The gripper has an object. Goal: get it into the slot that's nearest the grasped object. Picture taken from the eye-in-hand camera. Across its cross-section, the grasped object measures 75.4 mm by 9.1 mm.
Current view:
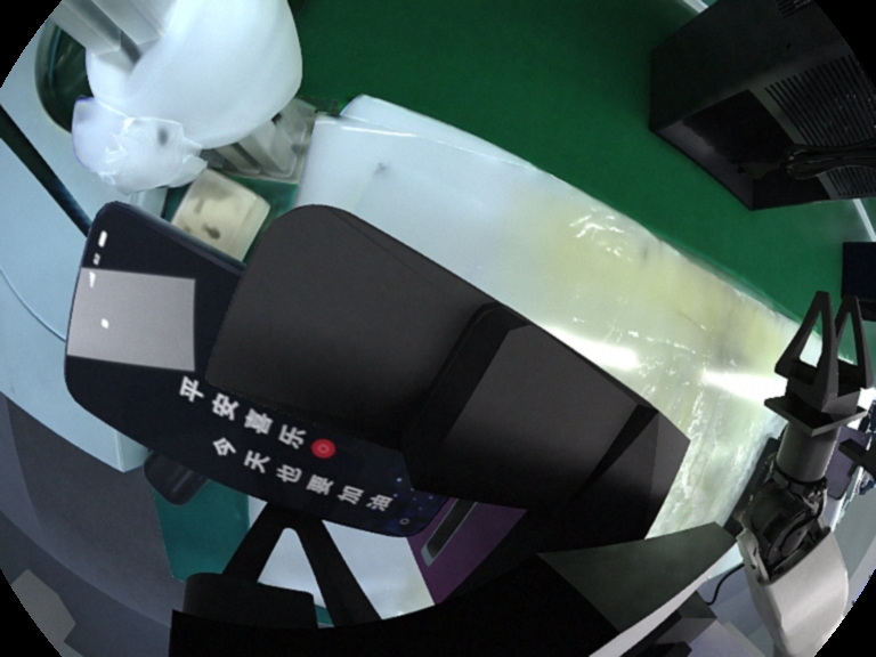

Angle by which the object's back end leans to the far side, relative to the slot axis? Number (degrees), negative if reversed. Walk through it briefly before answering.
If it were straight, the object would be seen about 53° from end-on
It's seen about 55° from end-on
Its back end leans 55 - 53 = 2° to the far side, so its leading end points to the near side
=> 2

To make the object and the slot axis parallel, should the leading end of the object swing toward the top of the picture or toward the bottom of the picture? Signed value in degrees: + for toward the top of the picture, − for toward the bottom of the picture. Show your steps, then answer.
Leading end at (460, 476)
50 mm back along its center line: (343, 438)
If it were straight, that would be at (344, 440)
The difference has a component of 2.6 px toward the top of the picture
At about 2.9 px/mm, that's 2.6 / 2.9 = 0.9 mm
Its back end leans asin(0.9 / 50) = 1° that way, so its leading end points toward the bottom of the picture
=> 1

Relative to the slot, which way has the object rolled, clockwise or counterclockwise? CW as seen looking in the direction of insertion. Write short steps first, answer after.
Across its leading end, its midline runs from (422, 527) to (505, 413)
Matched to the slot, that would run from (423, 530) to (502, 410)
So it's rolled about 4° clockwise
=> Clockwise

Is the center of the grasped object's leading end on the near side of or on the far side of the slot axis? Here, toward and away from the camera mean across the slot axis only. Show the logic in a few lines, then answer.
Leading end at (460, 476), slot at (468, 498)
Gap along the axis ≈ 19.3 mm
Pushed straight in, it lands at (495, 484)
Its miss has a component of 23.2 px to the near side
Scale that way ≈ 1.45 px/mm
Offset = 23.2 / 1.45 = 16.0 mm
=> Near side
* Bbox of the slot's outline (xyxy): [425, 424, 519, 560]
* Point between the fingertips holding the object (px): (324, 419)
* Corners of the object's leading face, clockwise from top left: (500, 407), (510, 418), (424, 534), (419, 520)
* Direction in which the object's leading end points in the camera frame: [0.82, 0.44, 0.38]
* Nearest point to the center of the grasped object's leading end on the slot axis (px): (434, 490)
